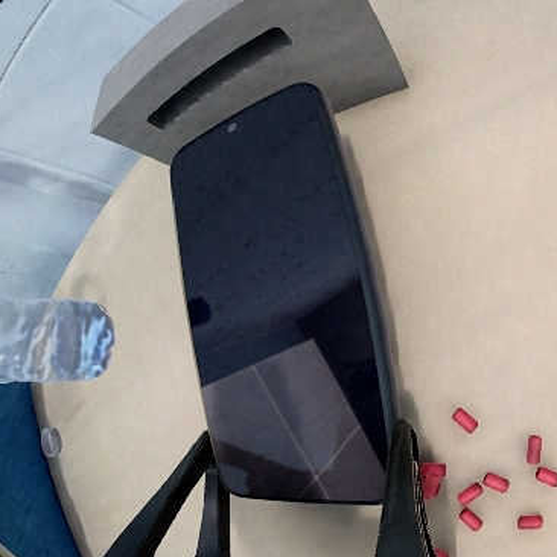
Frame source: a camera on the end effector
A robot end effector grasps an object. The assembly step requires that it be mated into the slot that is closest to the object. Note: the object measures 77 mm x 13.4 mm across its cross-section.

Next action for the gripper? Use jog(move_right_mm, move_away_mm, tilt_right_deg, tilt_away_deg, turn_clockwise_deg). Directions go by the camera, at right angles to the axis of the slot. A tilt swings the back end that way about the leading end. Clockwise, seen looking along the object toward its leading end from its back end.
jog(-9.6, -9.4, -1, -7, -1)
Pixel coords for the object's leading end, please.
(239, 119)
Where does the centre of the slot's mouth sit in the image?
(212, 80)
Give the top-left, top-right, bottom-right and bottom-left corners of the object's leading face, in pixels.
(173, 150), (302, 77), (315, 93), (191, 158)
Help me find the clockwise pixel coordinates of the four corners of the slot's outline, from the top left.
(144, 120), (277, 24), (295, 45), (165, 131)
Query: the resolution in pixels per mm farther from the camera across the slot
1.6
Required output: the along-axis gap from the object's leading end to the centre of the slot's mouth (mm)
22.3 mm
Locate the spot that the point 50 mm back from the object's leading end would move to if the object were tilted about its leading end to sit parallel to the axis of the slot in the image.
(252, 207)
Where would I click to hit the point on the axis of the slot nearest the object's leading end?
(214, 107)
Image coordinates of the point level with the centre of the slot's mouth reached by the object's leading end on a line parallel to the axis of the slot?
(235, 91)
